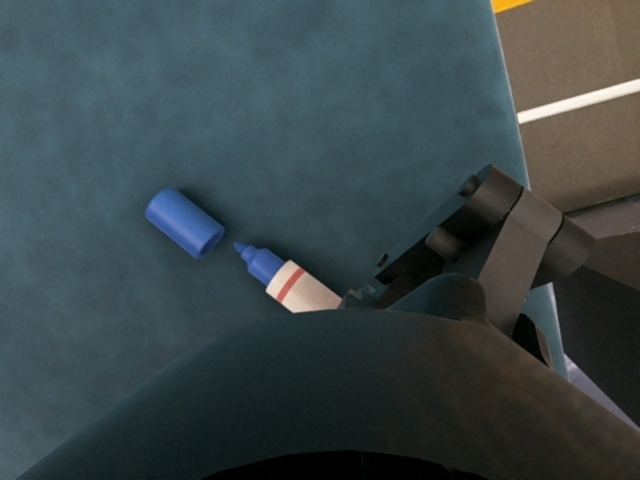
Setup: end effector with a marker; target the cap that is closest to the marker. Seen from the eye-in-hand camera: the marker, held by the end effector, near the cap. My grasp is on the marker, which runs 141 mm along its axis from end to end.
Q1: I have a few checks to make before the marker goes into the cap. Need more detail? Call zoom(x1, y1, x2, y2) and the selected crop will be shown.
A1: zoom(200, 180, 310, 290)
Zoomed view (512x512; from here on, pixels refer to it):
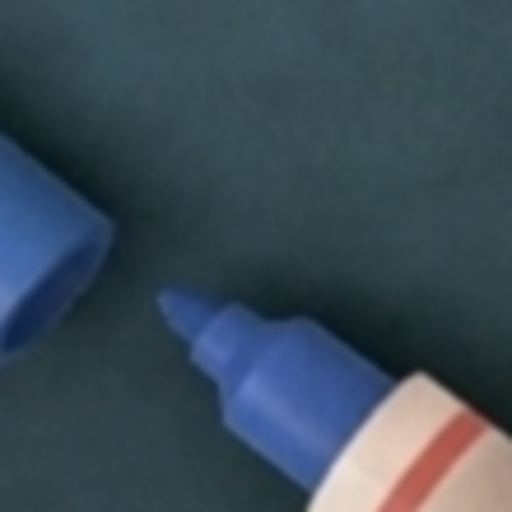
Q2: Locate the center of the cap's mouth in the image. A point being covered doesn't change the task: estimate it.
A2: (51, 297)
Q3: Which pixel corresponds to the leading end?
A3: (162, 291)
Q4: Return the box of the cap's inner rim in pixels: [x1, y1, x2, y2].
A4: [2, 242, 99, 352]
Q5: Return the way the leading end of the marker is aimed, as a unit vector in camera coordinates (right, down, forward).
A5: [-0.80, -0.59, 0.13]
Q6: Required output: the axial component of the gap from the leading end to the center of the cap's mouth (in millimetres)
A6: 8 mm
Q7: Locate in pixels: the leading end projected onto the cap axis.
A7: (116, 349)
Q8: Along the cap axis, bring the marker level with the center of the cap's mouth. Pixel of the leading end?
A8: (97, 238)
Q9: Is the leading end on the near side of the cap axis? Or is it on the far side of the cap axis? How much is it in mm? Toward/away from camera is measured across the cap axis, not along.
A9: near side, 2 mm
